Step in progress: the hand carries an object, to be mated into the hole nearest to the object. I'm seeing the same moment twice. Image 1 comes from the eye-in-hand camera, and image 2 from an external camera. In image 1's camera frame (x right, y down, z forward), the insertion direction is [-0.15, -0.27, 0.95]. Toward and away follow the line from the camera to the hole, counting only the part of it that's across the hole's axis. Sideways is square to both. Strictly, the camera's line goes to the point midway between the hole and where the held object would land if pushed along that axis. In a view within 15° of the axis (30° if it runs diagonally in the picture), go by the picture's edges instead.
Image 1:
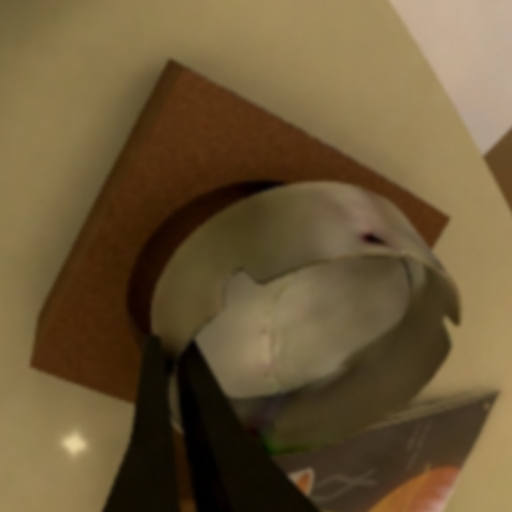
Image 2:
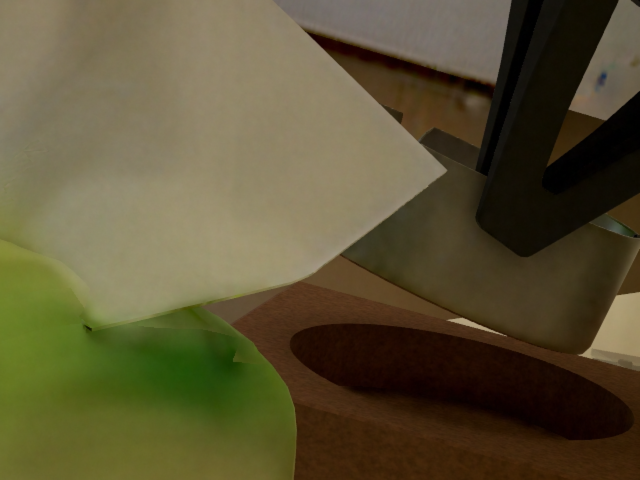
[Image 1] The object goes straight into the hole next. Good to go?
Not yet. Tilt the object's rear end 7° to the right and 12° nearer to the camera, pivoting on its leading end. Shift the object 10.7 mm to the left and 7.5 mm further from the camera. Then slide it straight in.
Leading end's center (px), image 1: [289, 296]
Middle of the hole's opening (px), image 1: [250, 298]
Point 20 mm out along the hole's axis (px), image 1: [266, 329]
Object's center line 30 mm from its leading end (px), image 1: [321, 374]
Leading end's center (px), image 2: [427, 278]
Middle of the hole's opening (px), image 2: [461, 378]
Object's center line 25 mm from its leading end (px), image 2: [474, 182]
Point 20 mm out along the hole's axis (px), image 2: [480, 297]
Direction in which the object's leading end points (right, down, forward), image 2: [-0.43, 0.89, 0.13]
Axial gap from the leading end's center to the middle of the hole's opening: 21.3 mm
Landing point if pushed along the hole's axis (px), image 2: [408, 364]
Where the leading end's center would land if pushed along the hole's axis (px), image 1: [268, 265]
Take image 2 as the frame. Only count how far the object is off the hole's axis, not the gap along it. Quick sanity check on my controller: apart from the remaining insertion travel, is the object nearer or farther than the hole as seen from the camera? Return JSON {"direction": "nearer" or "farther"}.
{"direction": "farther"}
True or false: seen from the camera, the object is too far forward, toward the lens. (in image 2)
False
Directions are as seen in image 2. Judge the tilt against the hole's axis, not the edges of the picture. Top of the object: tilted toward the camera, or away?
Away
